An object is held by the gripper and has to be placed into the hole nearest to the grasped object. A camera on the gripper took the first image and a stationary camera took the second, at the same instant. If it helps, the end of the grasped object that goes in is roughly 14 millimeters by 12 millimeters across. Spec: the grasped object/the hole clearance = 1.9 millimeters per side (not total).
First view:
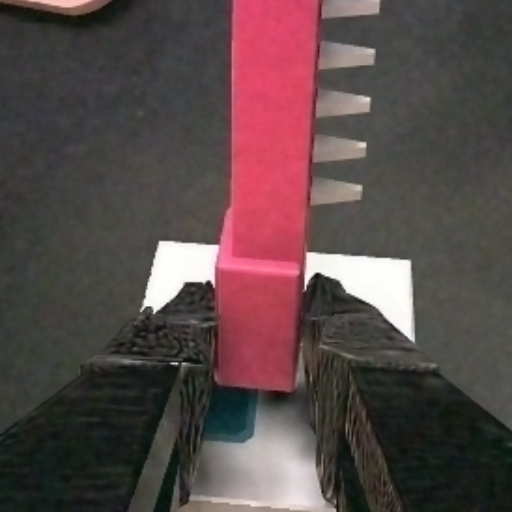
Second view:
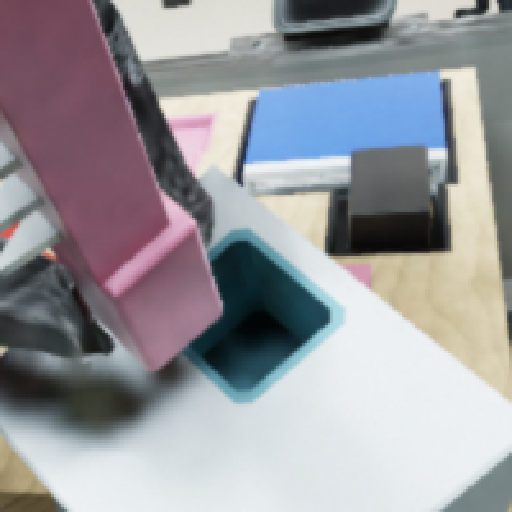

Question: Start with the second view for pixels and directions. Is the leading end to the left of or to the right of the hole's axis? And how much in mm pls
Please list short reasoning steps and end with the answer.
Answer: Leading end at [153, 310], hole at [242, 313]
Gap along the axis ≈ 11.6 mm
Pushed straight in, it lands at [170, 344]
Its miss has a component of 77.6 px to the left
Scale that way ≈ 7.76 px/mm
Offset = 77.6 / 7.76 = 10.0 mm
Answer: 10.0 mm left
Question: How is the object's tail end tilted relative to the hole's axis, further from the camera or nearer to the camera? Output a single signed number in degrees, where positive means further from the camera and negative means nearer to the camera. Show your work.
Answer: Leading end at [153, 310]
50 mm back along its center line: [46, 76]
If it were straight, that would be at [38, 72]
The difference has a component of 6.9 px nearer to the camera
At about 9.23 px/mm, that's 6.9 / 9.23 = 0.7 mm
Its tail end leans asin(0.7 / 50) = 1° that way, so its leading end points further from the camera
Answer: -1
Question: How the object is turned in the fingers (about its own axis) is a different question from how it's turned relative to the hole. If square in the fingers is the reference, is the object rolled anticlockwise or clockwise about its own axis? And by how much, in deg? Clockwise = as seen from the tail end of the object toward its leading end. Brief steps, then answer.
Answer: Across its leading end, its midline runs from [117, 341] to [190, 278]
Square in the fingers, that would run from [120, 344] to [187, 275]
So it's rolled about 5° clockwise
Answer: 5° clockwise
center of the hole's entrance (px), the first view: [202, 386]
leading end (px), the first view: [259, 357]
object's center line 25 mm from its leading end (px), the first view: [263, 230]
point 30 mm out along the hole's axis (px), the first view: [200, 246]
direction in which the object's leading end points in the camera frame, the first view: [-0.02, 0.84, 0.54]
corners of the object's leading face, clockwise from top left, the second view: [83, 306], [154, 244], [228, 313], [153, 378]
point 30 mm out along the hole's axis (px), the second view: [207, 202]
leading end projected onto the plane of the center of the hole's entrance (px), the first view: [258, 408]
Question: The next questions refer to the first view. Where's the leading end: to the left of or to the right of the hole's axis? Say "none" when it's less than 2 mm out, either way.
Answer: right
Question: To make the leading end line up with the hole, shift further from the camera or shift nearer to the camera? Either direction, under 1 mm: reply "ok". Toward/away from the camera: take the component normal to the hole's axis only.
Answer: further
